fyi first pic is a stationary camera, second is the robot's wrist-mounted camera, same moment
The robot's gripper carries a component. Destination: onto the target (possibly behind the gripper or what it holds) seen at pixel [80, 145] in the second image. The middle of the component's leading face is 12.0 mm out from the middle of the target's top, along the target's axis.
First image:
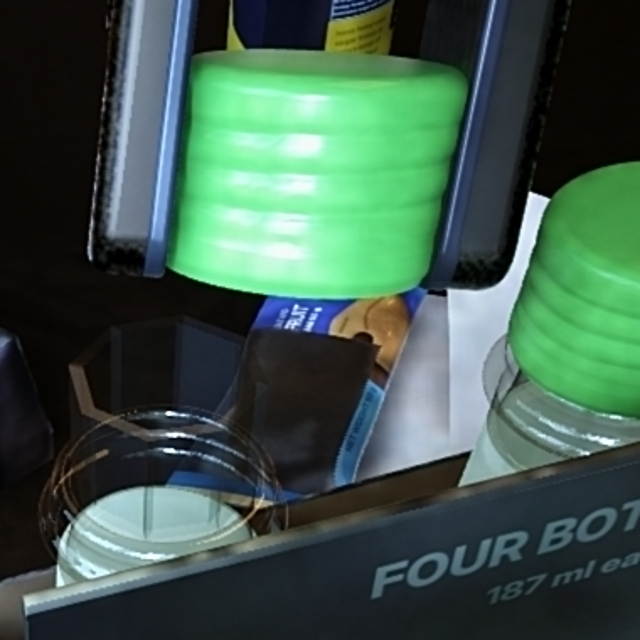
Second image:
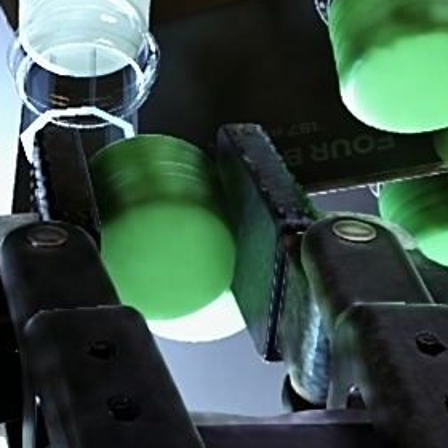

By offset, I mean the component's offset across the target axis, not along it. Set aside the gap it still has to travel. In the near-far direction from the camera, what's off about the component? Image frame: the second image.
It's too near the camera.
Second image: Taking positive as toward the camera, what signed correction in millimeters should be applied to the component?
-1.0 mm
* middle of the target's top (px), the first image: (167, 375)
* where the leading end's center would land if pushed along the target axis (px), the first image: (274, 363)
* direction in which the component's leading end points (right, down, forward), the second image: [-0.05, -0.52, 0.85]
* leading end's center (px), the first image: (287, 263)
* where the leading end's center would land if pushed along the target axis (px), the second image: (143, 141)
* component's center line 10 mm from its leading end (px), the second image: (153, 233)
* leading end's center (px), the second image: (144, 198)
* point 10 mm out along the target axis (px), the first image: (170, 294)
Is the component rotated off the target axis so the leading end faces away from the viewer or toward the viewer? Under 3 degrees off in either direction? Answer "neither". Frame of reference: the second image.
away
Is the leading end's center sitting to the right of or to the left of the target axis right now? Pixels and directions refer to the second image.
right
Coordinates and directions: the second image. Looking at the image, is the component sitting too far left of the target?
No
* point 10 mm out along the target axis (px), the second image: (79, 191)
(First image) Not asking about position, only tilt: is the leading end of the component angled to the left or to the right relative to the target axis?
left
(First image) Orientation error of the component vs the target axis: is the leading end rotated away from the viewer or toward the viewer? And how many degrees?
toward, 21 degrees
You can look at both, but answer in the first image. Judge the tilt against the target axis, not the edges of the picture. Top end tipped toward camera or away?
away
